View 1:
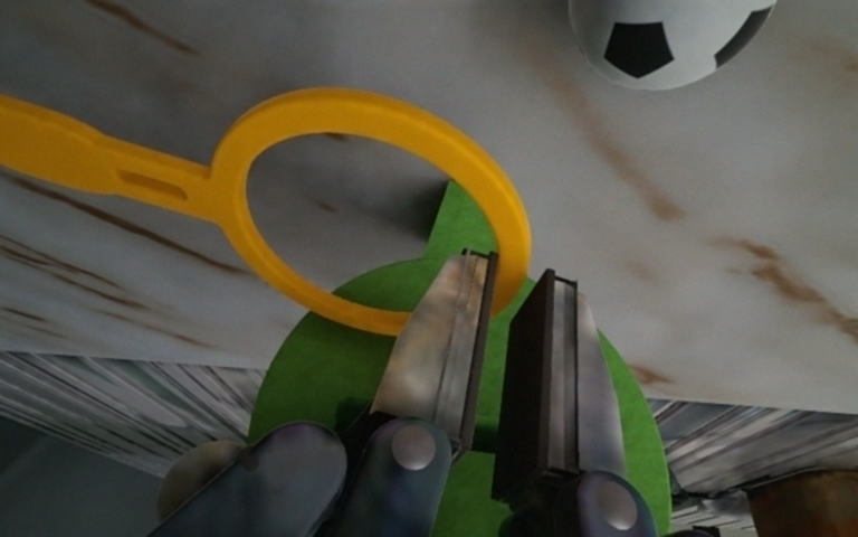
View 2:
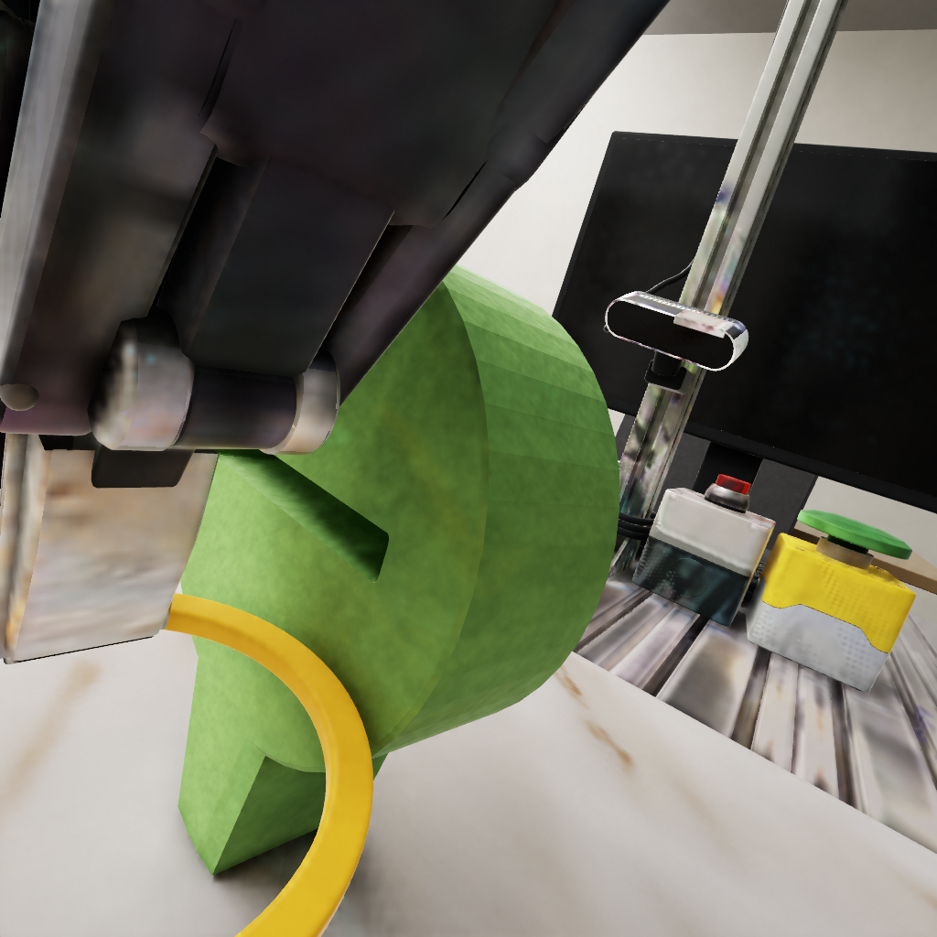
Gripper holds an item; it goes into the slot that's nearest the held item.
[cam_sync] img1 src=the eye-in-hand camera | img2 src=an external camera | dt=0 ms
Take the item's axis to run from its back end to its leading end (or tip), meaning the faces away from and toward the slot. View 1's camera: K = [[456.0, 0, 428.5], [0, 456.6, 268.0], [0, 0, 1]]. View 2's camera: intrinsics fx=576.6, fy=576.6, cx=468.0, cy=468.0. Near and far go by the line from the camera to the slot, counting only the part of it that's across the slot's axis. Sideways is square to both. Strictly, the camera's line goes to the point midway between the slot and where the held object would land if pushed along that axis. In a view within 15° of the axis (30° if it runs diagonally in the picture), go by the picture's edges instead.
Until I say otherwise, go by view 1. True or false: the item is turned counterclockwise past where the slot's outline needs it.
False

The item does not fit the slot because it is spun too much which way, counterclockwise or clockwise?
clockwise

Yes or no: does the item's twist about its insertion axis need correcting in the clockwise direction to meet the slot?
No

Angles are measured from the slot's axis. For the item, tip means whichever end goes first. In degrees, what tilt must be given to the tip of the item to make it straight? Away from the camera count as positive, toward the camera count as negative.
+3°

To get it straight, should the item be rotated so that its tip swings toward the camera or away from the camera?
Away from the camera

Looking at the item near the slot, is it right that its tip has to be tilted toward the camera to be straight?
No

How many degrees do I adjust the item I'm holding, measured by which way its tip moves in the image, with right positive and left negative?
-2°

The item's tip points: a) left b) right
b

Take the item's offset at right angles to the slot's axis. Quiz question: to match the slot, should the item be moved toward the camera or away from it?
Toward it

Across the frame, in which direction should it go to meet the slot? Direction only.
right
